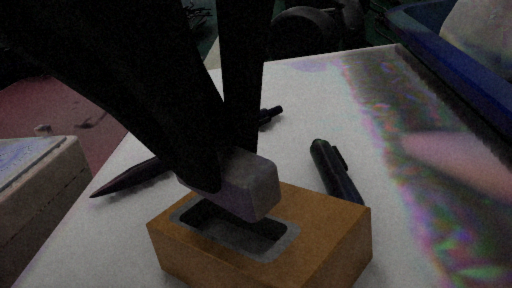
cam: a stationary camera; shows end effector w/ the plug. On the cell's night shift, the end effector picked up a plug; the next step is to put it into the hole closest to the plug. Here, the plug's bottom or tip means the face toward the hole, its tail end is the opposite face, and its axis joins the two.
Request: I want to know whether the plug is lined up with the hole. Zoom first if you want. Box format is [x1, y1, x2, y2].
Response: [170, 108, 350, 288]
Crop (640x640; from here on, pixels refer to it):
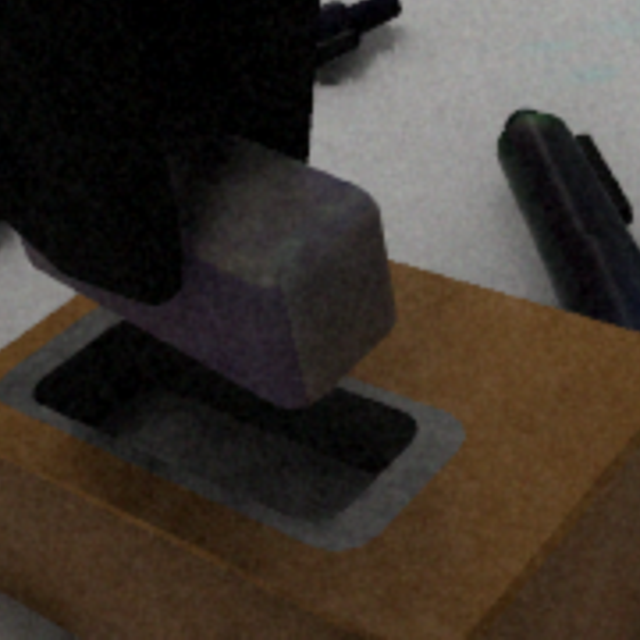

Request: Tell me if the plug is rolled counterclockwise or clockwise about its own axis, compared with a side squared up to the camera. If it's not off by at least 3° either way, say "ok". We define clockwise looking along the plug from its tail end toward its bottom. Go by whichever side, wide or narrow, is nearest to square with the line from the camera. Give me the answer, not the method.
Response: Counterclockwise

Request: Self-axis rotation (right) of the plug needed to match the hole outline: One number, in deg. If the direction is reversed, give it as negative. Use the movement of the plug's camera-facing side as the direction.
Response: 4

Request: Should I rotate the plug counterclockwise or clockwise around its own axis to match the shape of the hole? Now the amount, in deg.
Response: 4° counterclockwise

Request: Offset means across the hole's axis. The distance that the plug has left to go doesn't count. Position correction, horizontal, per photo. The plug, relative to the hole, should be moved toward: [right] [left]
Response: Left

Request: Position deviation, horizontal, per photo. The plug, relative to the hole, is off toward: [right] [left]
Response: Right

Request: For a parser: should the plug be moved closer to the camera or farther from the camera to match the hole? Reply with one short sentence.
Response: It should be moved closer to the camera.

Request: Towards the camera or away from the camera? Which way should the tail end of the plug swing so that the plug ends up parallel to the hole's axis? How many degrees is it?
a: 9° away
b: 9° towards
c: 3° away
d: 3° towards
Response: a

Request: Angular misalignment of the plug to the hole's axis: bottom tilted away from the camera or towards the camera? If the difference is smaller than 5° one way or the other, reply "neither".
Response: Away
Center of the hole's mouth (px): x=215, y=407
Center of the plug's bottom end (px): x=207, y=297
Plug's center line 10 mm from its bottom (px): x=185, y=217
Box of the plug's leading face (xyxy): [27, 191, 406, 429]
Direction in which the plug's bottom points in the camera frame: [0.16, 0.79, 0.59]
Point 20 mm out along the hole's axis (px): x=173, y=228
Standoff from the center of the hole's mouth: 9 mm
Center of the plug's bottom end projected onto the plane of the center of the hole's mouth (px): x=225, y=378
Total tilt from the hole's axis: 9°
